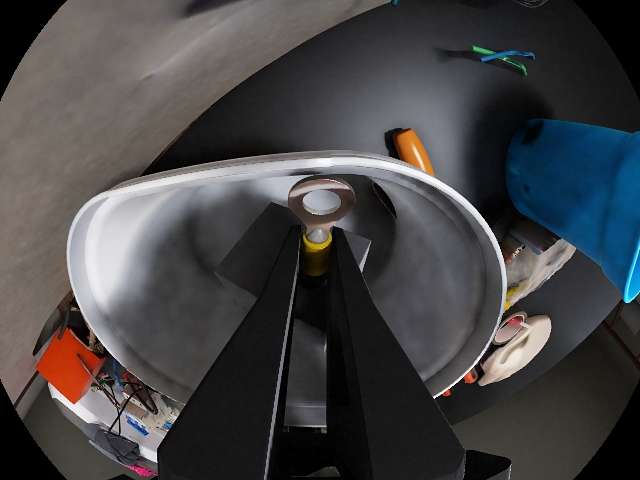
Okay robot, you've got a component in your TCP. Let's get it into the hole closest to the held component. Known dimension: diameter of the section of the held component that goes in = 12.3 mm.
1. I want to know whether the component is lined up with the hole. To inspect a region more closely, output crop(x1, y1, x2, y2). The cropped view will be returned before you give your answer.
crop(250, 150, 420, 320)
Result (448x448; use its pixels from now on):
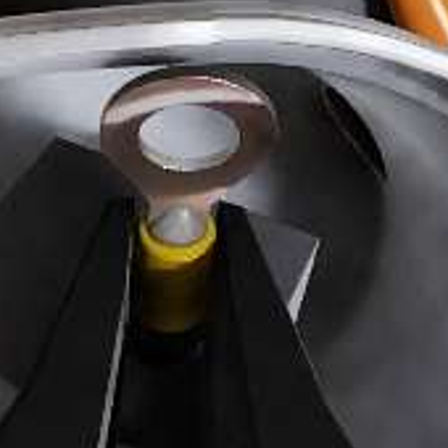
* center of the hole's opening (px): [158, 323]
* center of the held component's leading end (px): [168, 294]
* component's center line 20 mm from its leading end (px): [177, 221]
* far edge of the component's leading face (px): [166, 256]
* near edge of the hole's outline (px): [160, 365]
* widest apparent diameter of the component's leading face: 85 px
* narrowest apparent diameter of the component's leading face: 76 px
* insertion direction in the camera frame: [0.00, 0.59, 0.81]
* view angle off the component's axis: 25 deg
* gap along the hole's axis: 12 mm
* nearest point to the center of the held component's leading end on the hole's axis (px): [155, 283]
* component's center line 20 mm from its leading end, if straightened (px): [164, 207]
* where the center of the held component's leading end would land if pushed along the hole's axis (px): [170, 333]
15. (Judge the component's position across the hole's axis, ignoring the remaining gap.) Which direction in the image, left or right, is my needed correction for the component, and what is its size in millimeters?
Left, 2 mm
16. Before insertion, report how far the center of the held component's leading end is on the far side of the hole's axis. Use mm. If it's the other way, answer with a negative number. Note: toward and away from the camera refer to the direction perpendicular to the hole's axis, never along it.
-2
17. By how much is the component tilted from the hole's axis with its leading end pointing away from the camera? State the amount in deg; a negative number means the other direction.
+6
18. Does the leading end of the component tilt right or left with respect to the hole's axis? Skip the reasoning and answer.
left
